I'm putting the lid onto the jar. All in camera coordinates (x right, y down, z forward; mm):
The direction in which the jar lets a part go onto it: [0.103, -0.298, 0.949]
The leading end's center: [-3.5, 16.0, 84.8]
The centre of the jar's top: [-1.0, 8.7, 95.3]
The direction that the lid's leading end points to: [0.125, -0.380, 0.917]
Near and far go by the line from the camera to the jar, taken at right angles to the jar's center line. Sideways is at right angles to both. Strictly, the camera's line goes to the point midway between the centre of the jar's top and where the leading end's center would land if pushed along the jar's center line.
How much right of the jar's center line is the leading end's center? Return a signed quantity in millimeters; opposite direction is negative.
-0.1
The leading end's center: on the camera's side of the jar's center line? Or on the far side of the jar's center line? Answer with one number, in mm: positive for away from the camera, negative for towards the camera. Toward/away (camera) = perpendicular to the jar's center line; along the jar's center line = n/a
4.0
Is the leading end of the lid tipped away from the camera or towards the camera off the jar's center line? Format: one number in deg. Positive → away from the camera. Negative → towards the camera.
-5
